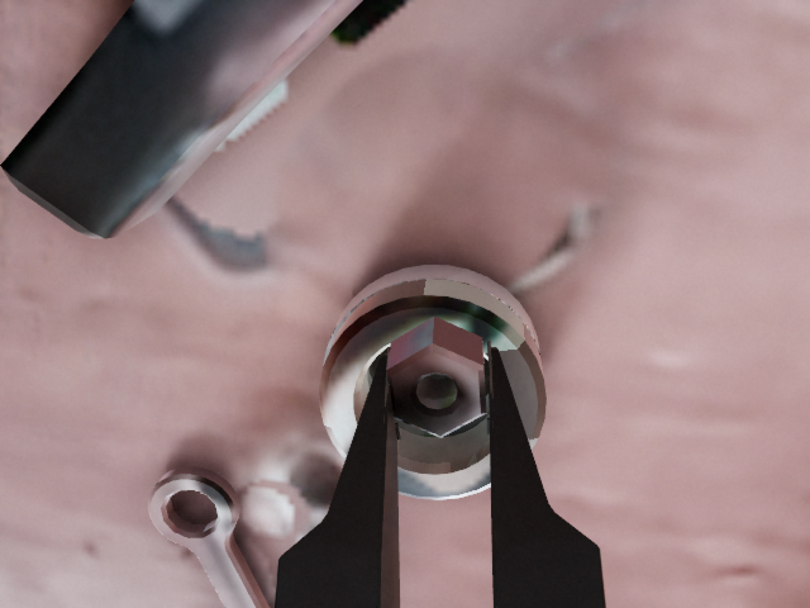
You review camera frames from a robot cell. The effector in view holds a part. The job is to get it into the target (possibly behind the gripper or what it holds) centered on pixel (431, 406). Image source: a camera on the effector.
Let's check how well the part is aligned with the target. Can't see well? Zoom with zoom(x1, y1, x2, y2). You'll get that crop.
zoom(230, 150, 680, 600)
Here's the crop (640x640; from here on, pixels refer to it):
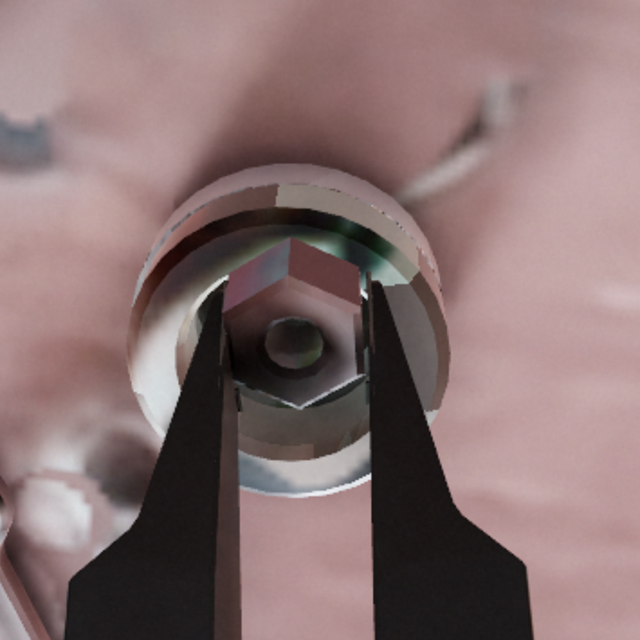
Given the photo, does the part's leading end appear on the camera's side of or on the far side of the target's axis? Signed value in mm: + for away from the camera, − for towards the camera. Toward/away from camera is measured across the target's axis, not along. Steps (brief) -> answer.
Leading end at (296, 298), target at (286, 364)
Gap along the axis ≈ 6.4 mm
Pushed straight in, it lands at (299, 275)
Its miss has a component of 89.6 px towards the camera
Scale that way ≈ 7.89 px/mm
Offset = 89.6 / 7.89 = 11.4 mm
=> -11.4
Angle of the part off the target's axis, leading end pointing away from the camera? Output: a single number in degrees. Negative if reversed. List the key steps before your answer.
Leading end at (296, 298)
10 mm back along its center line: (293, 348)
If it were straight, that would be at (290, 339)
The difference has a component of 8.2 px away from the camera
At about 8.93 px/mm, that's 8.2 / 8.93 = 0.9 mm
Its tail end leans asin(0.9 / 10) = 5° that way, so its leading end points towards the camera
=> -5
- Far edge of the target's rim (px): (273, 457)
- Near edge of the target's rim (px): (300, 264)
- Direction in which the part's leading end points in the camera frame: [0.06, -0.44, 0.90]
